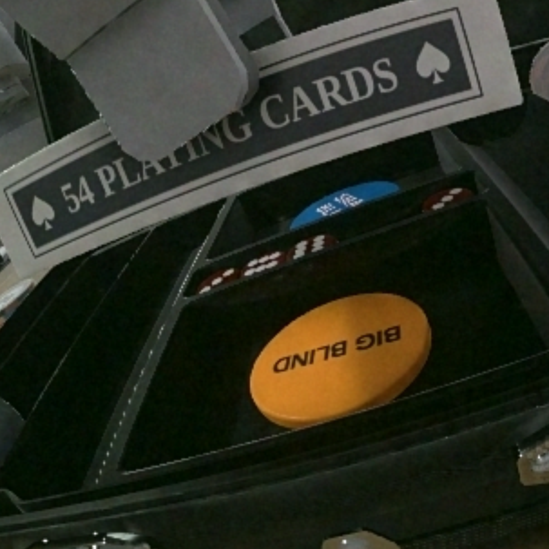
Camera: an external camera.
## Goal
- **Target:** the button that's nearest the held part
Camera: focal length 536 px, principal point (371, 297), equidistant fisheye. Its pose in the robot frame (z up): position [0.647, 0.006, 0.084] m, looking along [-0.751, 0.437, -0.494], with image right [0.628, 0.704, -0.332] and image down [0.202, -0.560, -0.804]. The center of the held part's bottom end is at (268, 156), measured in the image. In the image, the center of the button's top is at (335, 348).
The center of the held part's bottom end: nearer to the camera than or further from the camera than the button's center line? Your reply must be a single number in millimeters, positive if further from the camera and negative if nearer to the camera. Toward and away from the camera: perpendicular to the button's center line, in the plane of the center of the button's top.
-4.7

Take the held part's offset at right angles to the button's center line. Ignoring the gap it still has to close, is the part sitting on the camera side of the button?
Yes

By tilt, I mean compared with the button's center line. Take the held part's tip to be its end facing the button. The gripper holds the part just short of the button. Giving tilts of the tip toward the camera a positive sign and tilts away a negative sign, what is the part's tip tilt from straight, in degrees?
+5°

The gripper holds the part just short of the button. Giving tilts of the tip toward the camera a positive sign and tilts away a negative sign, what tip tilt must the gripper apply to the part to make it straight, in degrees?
-5°

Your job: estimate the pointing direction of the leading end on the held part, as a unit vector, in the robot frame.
[0.05, -0.09, -0.99]

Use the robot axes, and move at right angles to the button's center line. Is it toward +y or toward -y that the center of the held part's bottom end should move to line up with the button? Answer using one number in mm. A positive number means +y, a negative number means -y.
-2.2

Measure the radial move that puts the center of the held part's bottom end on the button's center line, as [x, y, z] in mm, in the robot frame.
[-6.1, -2.2, 0.0]

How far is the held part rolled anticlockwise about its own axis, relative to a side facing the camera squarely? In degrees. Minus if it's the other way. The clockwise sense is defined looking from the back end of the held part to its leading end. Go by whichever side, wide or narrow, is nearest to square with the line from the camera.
-12

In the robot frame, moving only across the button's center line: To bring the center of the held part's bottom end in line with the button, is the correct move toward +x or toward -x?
-x

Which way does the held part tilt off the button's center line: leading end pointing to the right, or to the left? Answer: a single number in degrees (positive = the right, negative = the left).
-3

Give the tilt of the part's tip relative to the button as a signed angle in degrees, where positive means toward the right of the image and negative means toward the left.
-3°

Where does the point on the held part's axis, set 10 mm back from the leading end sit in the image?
(251, 111)

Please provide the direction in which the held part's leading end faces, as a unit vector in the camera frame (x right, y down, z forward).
[0.30, 0.86, 0.41]

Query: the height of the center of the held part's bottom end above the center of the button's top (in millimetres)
52.1 mm

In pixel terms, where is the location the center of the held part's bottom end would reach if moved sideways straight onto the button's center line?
(246, 161)

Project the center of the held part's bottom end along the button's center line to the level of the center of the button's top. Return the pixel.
(355, 349)
